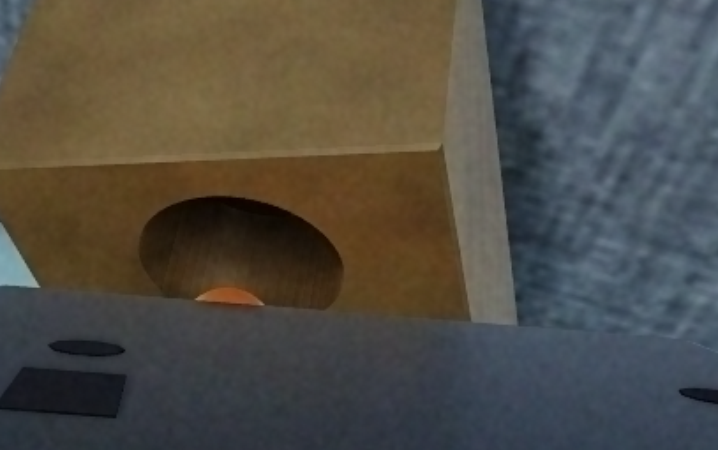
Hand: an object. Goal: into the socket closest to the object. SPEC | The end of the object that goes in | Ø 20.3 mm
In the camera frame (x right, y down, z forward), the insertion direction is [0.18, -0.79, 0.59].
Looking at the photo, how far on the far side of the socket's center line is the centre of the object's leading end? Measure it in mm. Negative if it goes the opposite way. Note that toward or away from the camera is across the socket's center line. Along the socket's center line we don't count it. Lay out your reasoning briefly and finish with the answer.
Leading end at (231, 295), socket at (240, 265)
Gap along the axis ≈ 1.1 mm
Pushed straight in, it lands at (233, 287)
Its miss has a component of 23.0 px farther from the camera
Scale that way ≈ 5.6 px/mm
Offset = 23.0 / 5.6 = 4.1 mm
Answer: 4.1

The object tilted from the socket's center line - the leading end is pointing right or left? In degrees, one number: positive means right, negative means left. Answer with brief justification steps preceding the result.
Leading end at (231, 295)
10 mm back along its center line: (222, 375)
If it were straight, that would be at (214, 375)
The difference has a component of 8.3 px right
At about 9.94 px/mm, that's 8.3 / 9.94 = 0.8 mm
Its tail end leans asin(0.8 / 10) = 5° that way, so its leading end points left
Answer: -5

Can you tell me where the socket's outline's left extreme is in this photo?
(138, 243)

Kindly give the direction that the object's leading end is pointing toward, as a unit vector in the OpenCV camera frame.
[0.09, -0.79, 0.61]

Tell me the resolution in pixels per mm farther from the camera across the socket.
5.8

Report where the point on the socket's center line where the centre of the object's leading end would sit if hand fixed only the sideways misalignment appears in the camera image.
(238, 273)
